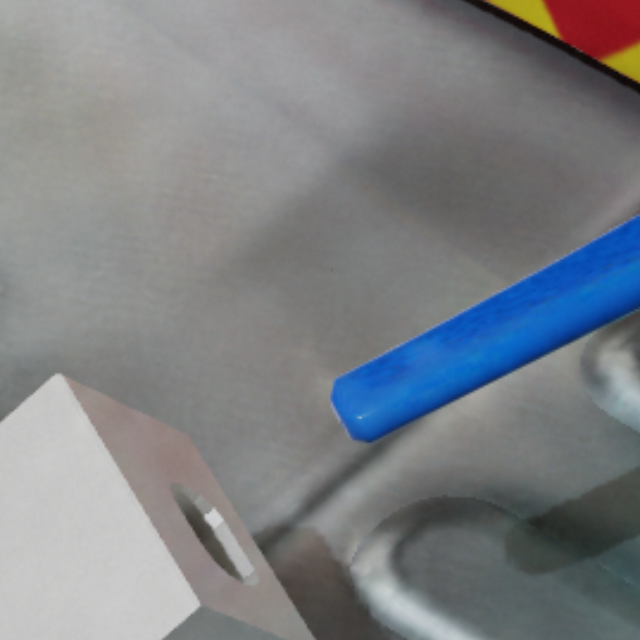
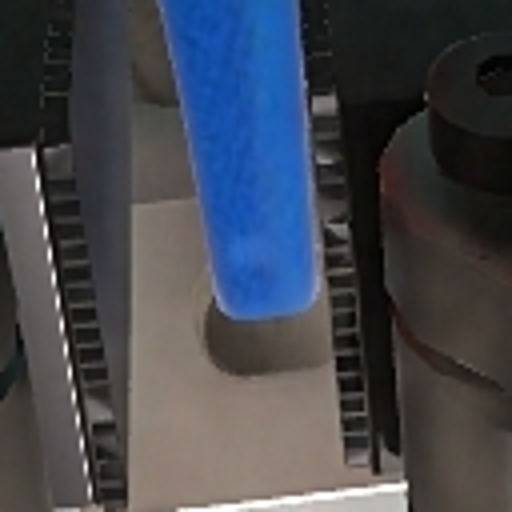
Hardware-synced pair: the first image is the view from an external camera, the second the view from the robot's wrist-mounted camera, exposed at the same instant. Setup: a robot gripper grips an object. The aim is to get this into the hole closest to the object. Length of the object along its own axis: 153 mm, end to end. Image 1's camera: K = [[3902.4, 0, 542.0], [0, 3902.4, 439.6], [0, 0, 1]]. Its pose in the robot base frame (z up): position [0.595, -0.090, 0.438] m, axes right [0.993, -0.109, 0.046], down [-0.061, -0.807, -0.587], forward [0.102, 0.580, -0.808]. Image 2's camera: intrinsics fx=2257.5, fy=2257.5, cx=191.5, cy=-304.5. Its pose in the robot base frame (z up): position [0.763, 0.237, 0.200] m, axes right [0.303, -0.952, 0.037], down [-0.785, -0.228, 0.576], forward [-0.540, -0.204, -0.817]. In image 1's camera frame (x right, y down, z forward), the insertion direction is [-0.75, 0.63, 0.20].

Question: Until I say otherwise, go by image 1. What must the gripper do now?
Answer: Tilt the object's back end 13 degrees up in the image and 23 degrees toward the camera, pivoting on its leading end. Then slide it straight in.
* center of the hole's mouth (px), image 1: x=214, y=534
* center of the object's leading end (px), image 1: x=340, y=418
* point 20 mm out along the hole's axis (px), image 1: x=338, y=426
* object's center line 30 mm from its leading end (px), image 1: x=562, y=301
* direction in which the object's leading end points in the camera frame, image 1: [-0.86, 0.46, -0.20]
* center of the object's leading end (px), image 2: x=268, y=298
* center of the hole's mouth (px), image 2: x=273, y=310
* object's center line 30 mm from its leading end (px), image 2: x=240, y=93
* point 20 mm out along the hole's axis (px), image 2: x=271, y=290
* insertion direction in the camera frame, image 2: [0.05, 0.34, 0.94]
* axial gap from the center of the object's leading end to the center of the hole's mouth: 21.0 mm
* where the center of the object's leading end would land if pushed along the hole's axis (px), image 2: x=271, y=317
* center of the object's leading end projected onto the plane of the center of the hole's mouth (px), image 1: x=209, y=530
